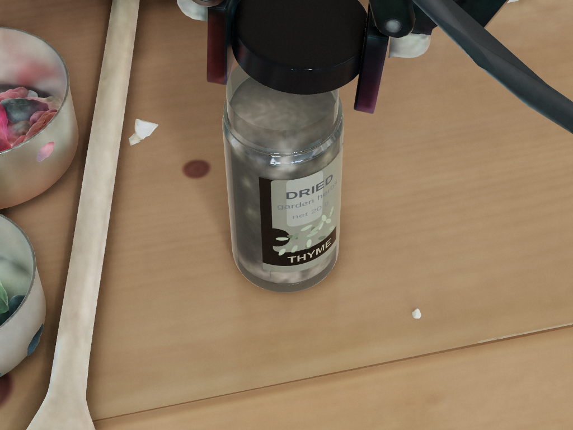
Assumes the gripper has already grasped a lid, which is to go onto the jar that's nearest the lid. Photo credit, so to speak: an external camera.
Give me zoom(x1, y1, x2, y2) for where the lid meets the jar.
zoom(160, 0, 400, 240)
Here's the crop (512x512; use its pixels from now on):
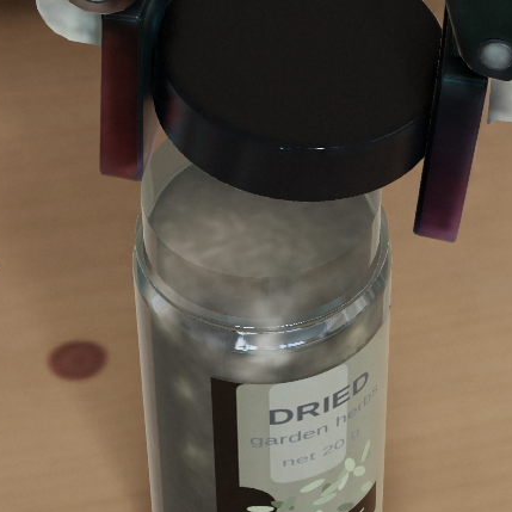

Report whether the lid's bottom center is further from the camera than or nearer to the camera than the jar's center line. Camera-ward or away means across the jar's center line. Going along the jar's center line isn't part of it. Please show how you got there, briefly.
Bottom at (297, 98), jar at (260, 188)
Gap along the axis ≈ 5.8 mm
Pushed straight on, it lands at (297, 126)
Its miss has a component of 61.4 px further from the camera
Scale that way ≈ 4.76 px/mm
Offset = 61.4 / 4.76 = 12.9 mm
So: further

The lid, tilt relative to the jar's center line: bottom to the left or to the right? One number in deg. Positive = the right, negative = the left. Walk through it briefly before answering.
Bottom at (297, 98)
10 mm back along its center line: (303, 48)
If it were straight, that would be at (297, 48)
The difference has a component of 6.3 px to the right
At about 6.85 px/mm, that's 6.3 / 6.85 = 0.9 mm
Its back end leans asin(0.9 / 10) = 5° that way, so its bottom points to the left
So: -5

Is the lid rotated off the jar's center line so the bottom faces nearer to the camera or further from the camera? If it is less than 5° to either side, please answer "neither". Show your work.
If it were straight, the lid would be seen about 46° from end-on
It's seen about 47° from end-on
Its back end leans 47 - 46 = 1° further from the camera, so its bottom points nearer to the camera
So: neither
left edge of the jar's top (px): (139, 189)
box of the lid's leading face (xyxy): [152, 1, 441, 203]
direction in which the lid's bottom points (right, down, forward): [-0.08, 0.62, 0.78]
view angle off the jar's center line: 44°
